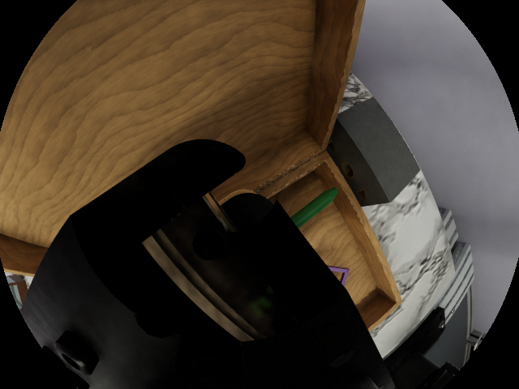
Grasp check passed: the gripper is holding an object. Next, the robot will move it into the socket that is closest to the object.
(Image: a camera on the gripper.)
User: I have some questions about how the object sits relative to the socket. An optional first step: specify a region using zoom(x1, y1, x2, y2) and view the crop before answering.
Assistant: zoom(280, 140, 380, 240)
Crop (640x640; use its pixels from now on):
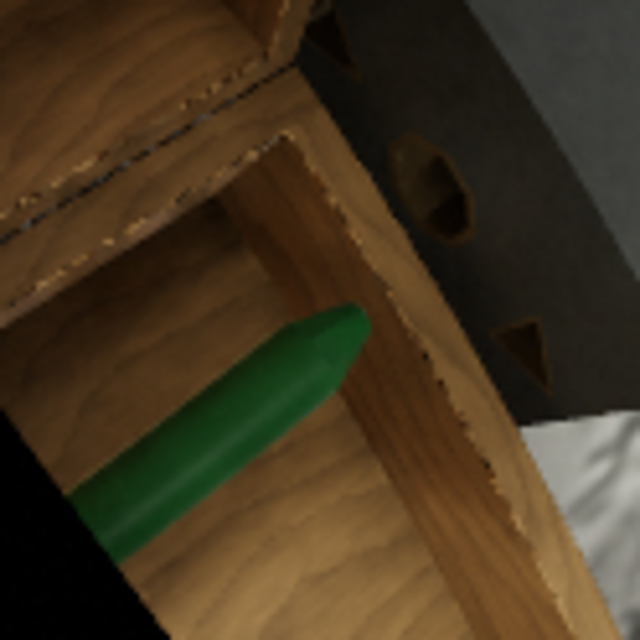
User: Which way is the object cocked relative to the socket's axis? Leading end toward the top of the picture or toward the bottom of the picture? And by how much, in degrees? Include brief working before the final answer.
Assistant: Leading end at (359, 316)
30 mm back along its center line: (142, 489)
If it were straight, that would be at (133, 475)
The difference has a component of 16.9 px toward the bottom of the picture
At about 10.1 px/mm, that's 16.9 / 10.1 = 1.7 mm
Its back end leans asin(1.7 / 30) = 3° that way, so its leading end points toward the top of the picture
Final answer: up, 3°
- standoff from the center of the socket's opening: 15.5 mm
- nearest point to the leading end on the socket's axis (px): (330, 262)
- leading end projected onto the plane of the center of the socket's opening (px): (458, 242)
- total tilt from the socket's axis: 3°
